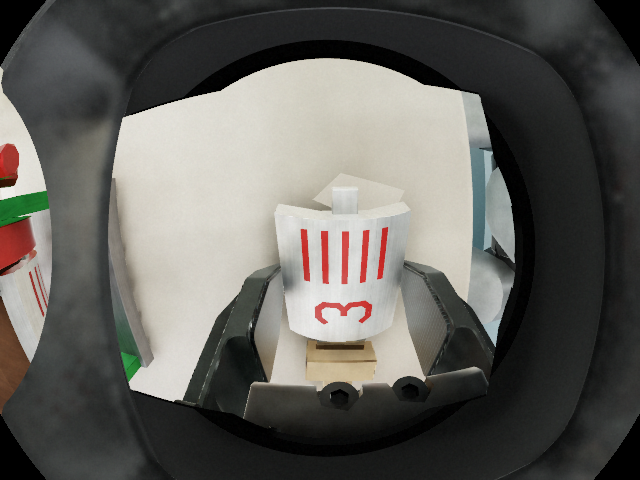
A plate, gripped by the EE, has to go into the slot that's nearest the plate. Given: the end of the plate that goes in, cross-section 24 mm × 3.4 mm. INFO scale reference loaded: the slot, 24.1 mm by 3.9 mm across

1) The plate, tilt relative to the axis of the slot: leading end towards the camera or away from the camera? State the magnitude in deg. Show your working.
If it were straight, the plate would be seen about 52° from end-on
It's seen about 39° from end-on
Its rear end leans 52 - 39 = 13° towards the camera, so its leading end points away from the camera
Answer: 13° away
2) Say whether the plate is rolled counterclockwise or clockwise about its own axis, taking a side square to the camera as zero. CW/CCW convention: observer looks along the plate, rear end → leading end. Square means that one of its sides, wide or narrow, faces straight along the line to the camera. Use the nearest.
counterclockwise
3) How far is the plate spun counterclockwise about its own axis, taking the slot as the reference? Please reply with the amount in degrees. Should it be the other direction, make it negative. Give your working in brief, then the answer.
Across its leading end, its midline runs from (317,342) to (364,341)
Matched to the slot, that would run from (317,343) to (364,340)
So it's rolled about 1° clockwise
Answer: -1
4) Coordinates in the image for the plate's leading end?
(341,342)
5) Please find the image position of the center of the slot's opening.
(340,347)
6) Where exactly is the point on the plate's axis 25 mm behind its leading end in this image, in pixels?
(342,306)
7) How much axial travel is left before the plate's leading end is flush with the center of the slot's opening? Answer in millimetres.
1.6 mm
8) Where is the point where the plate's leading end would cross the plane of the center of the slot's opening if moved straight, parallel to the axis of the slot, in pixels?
(340,344)
